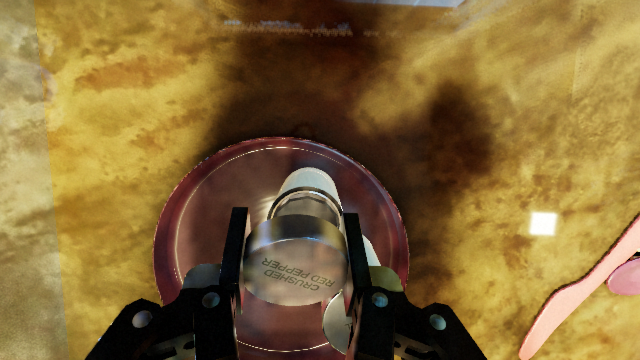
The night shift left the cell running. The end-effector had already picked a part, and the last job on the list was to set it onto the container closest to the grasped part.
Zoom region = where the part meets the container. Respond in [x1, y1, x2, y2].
[170, 120, 390, 340]
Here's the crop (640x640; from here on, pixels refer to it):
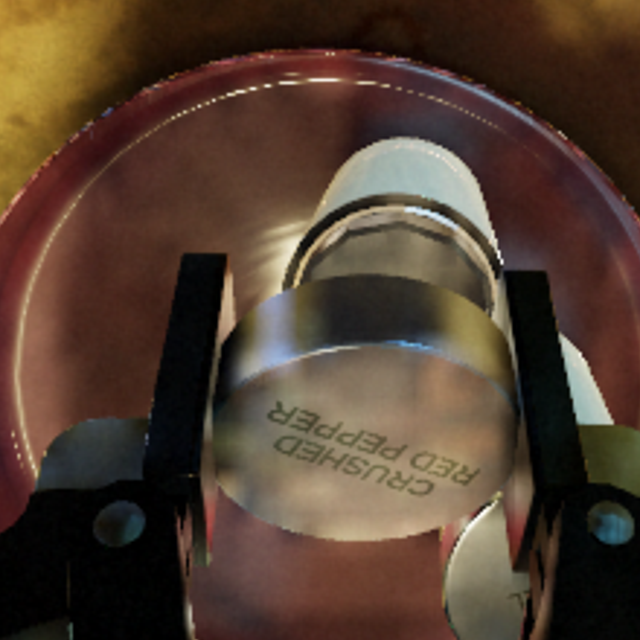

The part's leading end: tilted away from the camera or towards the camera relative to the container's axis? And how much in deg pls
towards, 27°

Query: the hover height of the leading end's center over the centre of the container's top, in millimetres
31.4 mm

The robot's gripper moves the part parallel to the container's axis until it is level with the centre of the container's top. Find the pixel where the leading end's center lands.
[377, 313]

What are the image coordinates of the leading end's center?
[366, 381]

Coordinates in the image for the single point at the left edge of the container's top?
[288, 310]

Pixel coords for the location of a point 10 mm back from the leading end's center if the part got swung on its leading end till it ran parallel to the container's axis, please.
[361, 409]

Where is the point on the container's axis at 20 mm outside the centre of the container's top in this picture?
[390, 364]

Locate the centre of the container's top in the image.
[394, 323]

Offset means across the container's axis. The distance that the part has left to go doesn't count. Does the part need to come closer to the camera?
No.

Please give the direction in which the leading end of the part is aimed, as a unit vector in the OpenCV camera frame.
[-0.06, -0.61, 0.79]

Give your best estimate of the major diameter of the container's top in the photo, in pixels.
210 px

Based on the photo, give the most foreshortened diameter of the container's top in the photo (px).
199 px
